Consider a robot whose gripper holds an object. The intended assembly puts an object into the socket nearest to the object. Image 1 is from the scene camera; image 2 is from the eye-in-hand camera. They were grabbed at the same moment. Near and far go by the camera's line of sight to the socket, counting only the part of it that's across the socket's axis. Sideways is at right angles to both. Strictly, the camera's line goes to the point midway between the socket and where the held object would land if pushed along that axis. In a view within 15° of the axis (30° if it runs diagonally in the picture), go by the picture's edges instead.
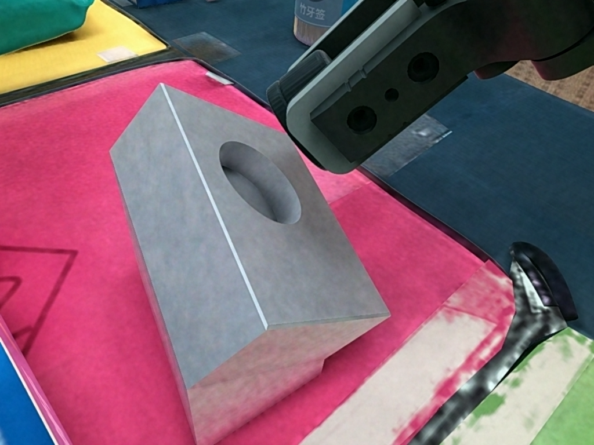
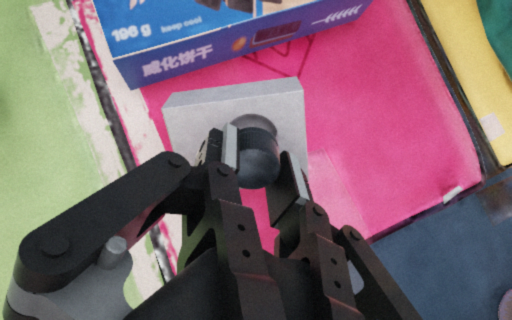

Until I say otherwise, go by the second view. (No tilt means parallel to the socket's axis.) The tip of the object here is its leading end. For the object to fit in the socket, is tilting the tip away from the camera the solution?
Yes
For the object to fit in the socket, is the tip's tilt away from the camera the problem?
No
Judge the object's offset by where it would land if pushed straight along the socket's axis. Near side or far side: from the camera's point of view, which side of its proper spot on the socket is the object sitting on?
Near side
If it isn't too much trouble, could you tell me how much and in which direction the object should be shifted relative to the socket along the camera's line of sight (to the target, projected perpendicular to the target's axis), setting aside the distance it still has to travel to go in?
4 mm away from the camera
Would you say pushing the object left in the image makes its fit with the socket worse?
No
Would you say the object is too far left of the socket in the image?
No
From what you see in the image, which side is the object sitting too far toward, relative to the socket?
The right
